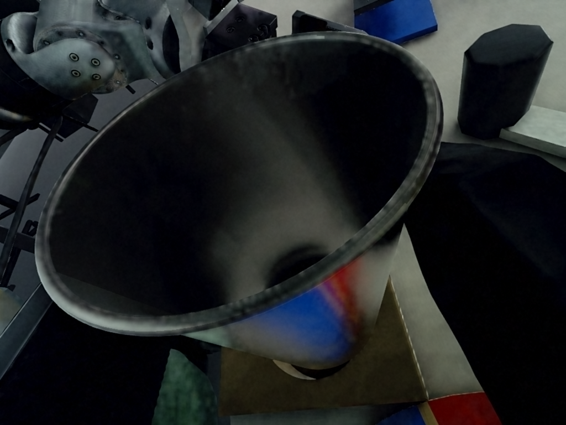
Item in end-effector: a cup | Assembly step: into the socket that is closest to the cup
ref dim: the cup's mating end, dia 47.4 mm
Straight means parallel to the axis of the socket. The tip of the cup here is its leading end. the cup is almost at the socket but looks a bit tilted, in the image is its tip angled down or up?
its tip is angled down.
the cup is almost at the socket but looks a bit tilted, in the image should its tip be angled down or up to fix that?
its tip should be angled up.
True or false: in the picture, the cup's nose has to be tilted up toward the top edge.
True
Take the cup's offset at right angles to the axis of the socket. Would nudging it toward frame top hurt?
Yes
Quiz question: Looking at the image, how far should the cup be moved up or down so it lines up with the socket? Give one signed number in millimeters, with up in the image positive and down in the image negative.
-5 mm
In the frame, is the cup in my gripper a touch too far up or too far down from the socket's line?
up
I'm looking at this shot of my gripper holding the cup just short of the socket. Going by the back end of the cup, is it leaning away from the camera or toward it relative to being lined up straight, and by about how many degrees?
Toward the camera, 4°
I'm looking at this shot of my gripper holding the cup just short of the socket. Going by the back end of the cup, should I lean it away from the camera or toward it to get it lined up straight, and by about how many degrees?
Away from the camera, 4°
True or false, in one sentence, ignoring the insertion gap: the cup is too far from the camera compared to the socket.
False, it is not too far from the camera.
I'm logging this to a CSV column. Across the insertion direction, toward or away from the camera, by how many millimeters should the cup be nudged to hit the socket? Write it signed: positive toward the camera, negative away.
-10
